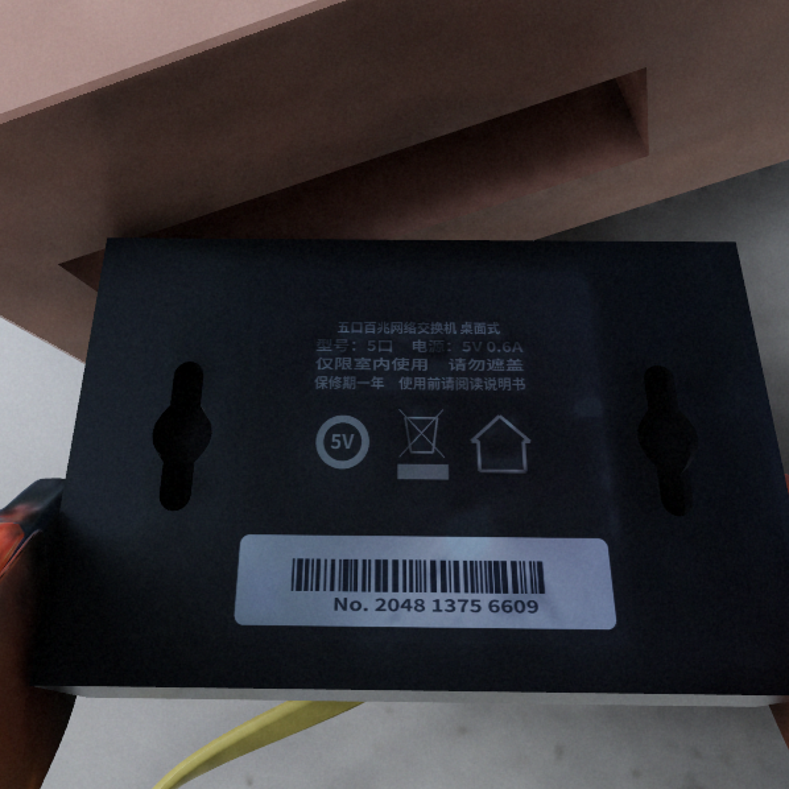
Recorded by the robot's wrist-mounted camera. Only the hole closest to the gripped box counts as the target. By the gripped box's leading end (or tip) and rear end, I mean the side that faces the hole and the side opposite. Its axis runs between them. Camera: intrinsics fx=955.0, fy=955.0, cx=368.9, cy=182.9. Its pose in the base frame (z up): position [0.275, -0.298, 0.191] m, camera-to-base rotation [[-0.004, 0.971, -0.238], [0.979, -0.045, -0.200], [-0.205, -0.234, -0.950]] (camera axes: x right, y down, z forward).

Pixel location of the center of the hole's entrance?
[363, 208]
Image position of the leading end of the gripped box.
[417, 277]
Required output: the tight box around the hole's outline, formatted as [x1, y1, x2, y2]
[57, 67, 648, 320]
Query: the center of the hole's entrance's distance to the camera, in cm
13.6 cm
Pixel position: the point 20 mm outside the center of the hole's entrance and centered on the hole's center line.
[395, 336]
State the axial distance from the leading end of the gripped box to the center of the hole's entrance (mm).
10.7 mm
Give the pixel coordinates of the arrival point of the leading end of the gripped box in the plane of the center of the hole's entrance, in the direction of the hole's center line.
[399, 212]
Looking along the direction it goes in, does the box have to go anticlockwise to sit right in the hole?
Yes
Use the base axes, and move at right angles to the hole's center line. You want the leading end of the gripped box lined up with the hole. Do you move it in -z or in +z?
+z
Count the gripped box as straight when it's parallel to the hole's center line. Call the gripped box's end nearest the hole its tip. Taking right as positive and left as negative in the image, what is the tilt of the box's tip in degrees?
13°
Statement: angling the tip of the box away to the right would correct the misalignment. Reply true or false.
false
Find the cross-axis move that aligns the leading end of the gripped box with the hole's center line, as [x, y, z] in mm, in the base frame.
[0.1, -4.4, 4.5]
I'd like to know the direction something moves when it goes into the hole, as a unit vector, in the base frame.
[-0.93, -0.27, -0.24]
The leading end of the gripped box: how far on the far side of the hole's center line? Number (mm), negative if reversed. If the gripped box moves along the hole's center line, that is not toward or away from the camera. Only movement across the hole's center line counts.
4.0
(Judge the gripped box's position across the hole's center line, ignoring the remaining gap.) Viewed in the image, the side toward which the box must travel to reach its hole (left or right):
Left
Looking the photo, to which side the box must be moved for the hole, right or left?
Left
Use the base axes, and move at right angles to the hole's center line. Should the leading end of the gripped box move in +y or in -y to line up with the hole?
-y
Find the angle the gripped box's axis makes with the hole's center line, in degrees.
13°
